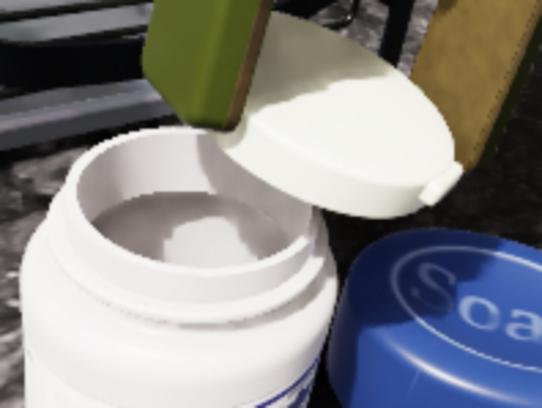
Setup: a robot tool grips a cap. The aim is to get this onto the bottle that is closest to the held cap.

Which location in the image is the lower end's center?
(316, 126)
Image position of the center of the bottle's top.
(201, 193)
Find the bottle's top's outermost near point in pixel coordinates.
(180, 274)
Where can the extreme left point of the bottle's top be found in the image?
(67, 173)
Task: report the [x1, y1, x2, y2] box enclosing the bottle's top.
[64, 126, 321, 275]
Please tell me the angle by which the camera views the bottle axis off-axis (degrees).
53
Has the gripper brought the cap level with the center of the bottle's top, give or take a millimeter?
no
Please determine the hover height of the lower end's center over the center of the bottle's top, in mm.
11.3
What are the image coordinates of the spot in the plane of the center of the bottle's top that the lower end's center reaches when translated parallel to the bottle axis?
(304, 182)
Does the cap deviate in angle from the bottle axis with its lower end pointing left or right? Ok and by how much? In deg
15° left
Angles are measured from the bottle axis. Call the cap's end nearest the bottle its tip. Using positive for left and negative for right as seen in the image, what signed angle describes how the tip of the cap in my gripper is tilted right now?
15°
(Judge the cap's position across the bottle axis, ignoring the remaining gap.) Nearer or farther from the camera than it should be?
farther
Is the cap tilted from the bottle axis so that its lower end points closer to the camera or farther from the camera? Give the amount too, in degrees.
1° closer
